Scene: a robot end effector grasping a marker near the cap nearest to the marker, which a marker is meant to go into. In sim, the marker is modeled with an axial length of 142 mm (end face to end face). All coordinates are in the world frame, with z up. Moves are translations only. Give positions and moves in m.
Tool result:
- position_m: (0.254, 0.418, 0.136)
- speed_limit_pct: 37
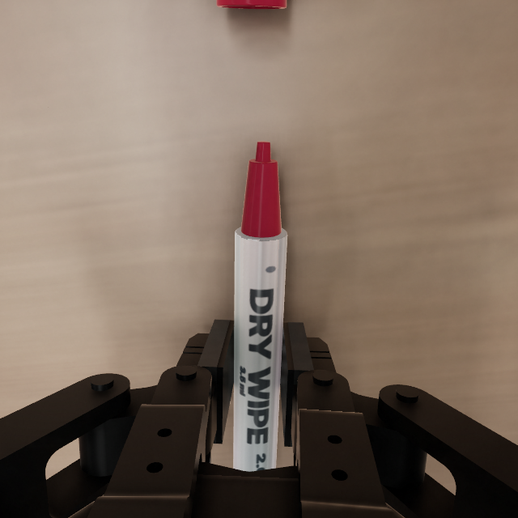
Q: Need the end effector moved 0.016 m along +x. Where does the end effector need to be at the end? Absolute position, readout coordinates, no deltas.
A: (0.270, 0.418, 0.136)
